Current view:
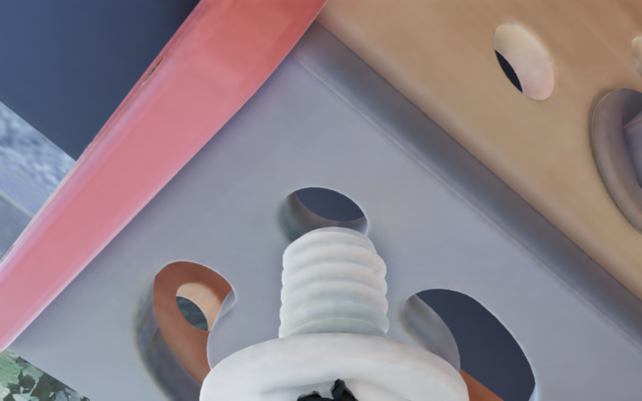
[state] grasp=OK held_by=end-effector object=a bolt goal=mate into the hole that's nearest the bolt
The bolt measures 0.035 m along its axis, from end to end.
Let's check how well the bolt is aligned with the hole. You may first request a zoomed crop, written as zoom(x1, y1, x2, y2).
zoom(150, 21, 530, 401)
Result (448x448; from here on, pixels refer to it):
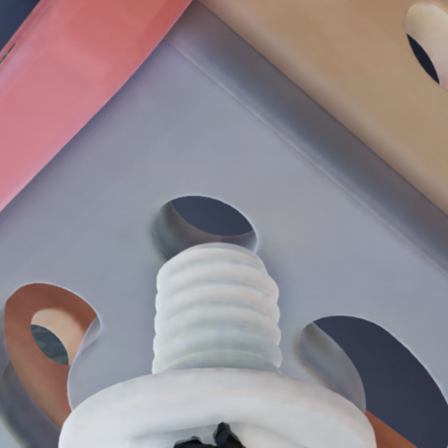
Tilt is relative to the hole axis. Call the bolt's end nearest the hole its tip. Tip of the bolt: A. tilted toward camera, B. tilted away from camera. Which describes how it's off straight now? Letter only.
A
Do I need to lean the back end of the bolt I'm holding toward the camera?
Yes.
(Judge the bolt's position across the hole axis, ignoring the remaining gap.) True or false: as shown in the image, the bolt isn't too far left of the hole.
True
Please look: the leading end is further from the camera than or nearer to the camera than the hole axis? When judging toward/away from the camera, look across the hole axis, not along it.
Nearer
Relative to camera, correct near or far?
Far
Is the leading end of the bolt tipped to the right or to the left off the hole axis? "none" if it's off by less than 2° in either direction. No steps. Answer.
Left
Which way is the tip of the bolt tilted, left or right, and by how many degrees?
Left, 15 degrees
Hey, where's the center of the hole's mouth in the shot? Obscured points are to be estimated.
x=204, y=238
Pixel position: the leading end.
x=213, y=270
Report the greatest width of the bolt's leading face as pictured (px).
108 px
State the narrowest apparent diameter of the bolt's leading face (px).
63 px
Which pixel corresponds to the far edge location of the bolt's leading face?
x=201, y=300
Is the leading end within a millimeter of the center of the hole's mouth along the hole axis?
No
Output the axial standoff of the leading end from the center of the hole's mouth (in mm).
14 mm
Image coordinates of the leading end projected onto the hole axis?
x=177, y=312
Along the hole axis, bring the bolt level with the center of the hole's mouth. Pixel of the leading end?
x=238, y=196
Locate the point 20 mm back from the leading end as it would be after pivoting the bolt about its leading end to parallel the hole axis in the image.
x=170, y=399
